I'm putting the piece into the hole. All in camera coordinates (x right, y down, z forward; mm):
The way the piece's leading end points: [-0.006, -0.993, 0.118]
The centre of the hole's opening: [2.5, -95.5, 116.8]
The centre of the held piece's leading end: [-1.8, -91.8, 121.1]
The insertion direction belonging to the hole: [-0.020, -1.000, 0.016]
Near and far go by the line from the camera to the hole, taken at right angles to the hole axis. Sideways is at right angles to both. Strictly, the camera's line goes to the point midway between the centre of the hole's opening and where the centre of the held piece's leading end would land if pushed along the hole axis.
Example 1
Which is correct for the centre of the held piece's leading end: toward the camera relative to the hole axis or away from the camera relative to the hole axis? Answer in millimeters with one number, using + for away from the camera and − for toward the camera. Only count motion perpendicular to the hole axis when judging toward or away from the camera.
+4.3
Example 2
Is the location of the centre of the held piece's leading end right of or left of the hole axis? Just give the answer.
Left
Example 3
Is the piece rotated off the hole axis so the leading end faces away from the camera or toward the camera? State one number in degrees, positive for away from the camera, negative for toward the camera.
+5.8
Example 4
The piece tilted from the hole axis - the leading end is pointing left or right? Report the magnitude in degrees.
Right, 0.7°
